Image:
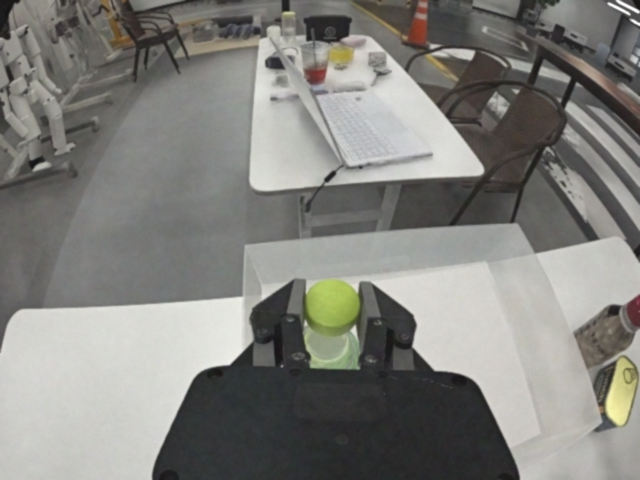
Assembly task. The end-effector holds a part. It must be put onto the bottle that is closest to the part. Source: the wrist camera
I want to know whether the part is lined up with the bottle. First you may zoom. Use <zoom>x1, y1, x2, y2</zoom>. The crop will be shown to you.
<zoom>280, 270, 410, 400</zoom>
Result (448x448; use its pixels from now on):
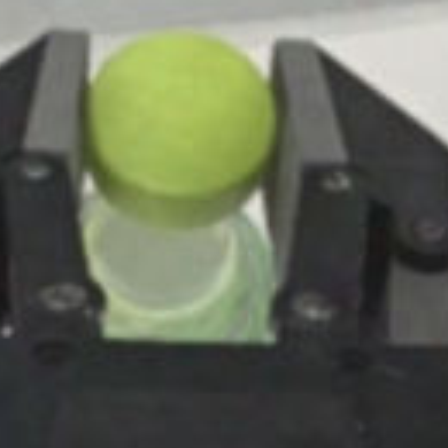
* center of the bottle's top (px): [162, 227]
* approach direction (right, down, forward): [-0.02, 0.62, 0.78]
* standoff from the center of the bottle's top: 30.2 mm
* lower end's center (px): [176, 144]
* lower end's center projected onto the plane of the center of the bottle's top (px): [168, 213]
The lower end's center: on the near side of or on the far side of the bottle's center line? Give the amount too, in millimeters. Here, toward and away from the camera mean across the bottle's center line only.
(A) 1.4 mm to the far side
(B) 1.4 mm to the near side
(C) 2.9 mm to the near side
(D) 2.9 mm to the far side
D
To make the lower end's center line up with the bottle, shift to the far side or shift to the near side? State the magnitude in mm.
near side, 2.9 mm
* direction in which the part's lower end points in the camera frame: [-0.02, 0.63, 0.78]
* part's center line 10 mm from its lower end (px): [180, 116]
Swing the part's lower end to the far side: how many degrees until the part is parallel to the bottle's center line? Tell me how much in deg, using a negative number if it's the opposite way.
+1
